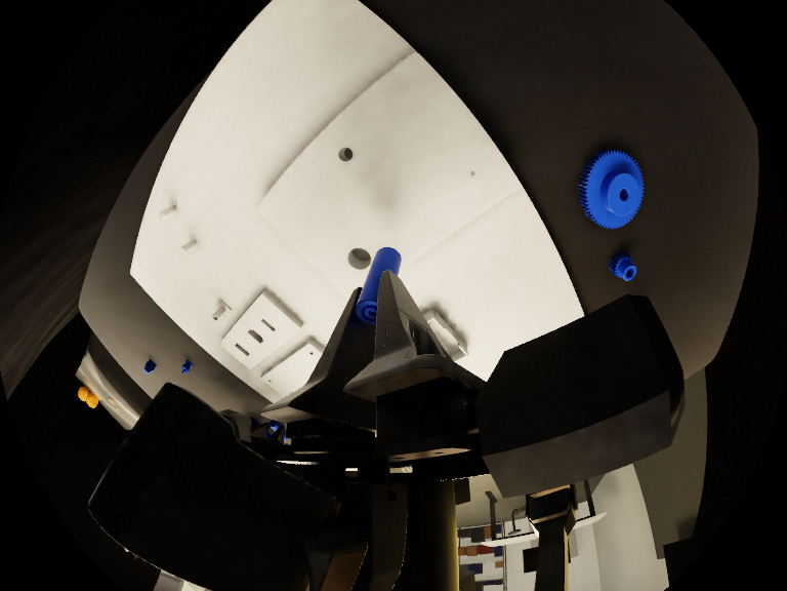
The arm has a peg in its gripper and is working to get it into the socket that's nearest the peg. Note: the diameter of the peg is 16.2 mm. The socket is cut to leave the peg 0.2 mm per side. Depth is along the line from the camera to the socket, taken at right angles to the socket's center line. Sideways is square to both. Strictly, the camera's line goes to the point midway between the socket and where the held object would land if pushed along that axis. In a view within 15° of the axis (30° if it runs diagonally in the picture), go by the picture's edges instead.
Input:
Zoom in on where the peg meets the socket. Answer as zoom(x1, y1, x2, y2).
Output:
zoom(340, 210, 470, 340)
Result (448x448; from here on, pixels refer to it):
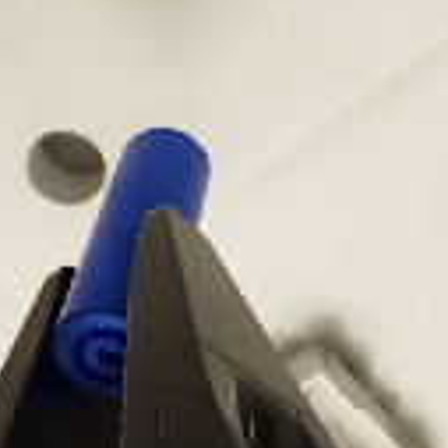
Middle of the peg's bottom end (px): [165, 166]
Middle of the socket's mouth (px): [65, 168]
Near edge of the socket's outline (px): [77, 133]
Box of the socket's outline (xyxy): [25, 130, 105, 204]
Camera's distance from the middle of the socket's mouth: 19.6 cm
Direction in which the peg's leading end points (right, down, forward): [0.14, -0.63, 0.76]
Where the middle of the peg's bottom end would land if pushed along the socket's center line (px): [178, 115]

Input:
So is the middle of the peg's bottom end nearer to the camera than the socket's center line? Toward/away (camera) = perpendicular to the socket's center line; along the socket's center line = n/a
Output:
Yes

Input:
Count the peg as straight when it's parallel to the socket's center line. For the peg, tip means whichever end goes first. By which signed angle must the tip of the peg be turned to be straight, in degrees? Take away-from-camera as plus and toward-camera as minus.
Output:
+6°

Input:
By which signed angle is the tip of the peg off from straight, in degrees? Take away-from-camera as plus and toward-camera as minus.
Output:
-6°
